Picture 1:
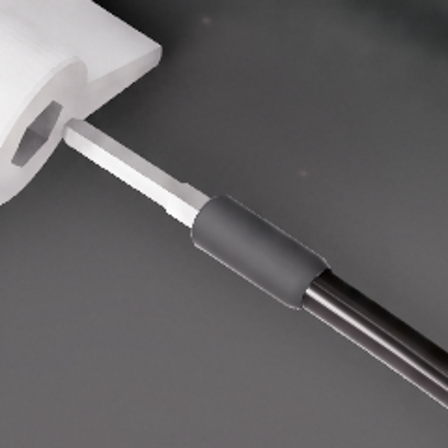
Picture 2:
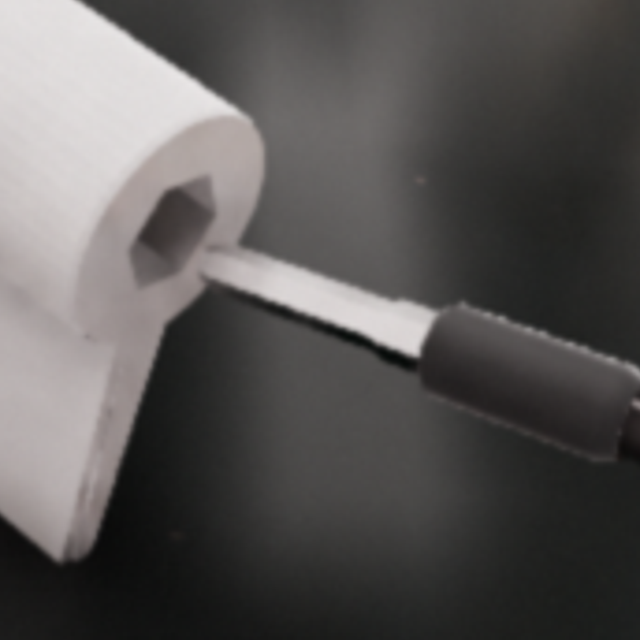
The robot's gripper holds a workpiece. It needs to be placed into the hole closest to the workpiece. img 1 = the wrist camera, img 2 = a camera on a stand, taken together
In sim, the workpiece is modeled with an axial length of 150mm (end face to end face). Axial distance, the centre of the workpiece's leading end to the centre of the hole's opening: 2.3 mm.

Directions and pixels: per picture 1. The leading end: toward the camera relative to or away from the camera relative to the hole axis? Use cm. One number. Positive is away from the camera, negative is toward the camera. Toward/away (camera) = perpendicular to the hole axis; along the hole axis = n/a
0.08
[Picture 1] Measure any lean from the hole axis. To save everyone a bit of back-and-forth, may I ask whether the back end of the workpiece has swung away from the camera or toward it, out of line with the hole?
Toward
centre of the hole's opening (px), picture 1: (37, 134)
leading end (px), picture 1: (68, 127)
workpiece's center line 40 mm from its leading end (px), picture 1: (342, 312)
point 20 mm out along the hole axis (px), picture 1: (188, 227)
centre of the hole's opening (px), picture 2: (173, 232)
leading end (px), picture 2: (206, 261)
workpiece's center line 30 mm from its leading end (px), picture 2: (556, 393)
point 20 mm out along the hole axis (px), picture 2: (374, 378)
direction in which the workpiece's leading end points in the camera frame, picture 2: [-0.87, -0.33, 0.36]
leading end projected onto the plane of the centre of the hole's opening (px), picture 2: (184, 245)
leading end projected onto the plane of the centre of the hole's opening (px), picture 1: (51, 116)
